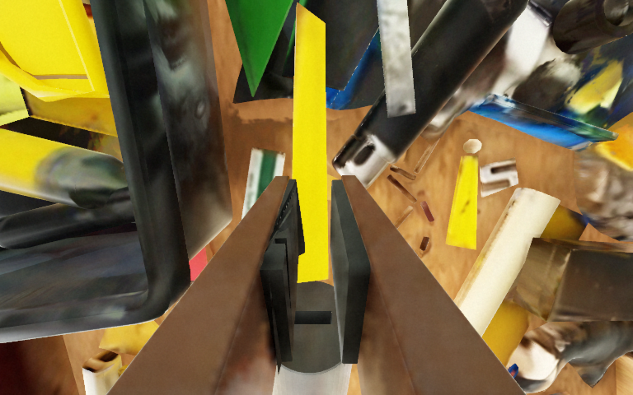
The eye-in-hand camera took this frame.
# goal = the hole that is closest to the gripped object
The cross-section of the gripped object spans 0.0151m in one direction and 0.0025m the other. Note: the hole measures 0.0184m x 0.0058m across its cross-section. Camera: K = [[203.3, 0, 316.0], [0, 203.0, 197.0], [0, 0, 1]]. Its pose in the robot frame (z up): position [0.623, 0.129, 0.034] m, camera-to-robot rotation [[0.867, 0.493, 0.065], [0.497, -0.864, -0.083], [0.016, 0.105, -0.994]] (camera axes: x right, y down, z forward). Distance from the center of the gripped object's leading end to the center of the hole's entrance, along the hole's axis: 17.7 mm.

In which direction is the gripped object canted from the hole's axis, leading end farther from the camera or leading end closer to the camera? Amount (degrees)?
closer, 1 degree
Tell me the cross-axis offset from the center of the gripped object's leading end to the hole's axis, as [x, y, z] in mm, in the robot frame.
[1.2, -1.0, 4.1]
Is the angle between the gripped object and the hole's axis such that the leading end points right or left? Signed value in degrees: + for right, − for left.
0
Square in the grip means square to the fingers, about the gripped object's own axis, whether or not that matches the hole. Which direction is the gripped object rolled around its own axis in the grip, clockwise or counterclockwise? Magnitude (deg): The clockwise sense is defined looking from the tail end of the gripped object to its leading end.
counterclockwise, 10 degrees
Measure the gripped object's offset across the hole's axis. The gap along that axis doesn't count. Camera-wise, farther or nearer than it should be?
Farther
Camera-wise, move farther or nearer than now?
Nearer
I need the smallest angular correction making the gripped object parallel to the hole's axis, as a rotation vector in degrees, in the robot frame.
[1, 0, 0]
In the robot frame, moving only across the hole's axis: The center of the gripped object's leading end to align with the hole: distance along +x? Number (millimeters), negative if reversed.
+1.2
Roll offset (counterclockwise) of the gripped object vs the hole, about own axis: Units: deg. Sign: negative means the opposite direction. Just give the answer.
+10
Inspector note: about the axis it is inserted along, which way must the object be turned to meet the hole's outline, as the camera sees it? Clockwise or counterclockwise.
clockwise
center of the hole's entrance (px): (310, 317)
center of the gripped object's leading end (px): (309, 279)
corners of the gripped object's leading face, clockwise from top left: (290, 278), (326, 274), (328, 279), (290, 283)
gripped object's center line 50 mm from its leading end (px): (310, 156)
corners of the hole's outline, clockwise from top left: (289, 311), (331, 310), (332, 324), (287, 324)
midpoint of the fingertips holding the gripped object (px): (315, 215)
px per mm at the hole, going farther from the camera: 2.3
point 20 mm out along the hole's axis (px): (310, 283)
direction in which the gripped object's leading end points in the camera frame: [-0.02, 0.90, 0.43]
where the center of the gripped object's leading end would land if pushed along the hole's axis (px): (309, 307)
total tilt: 1 degree
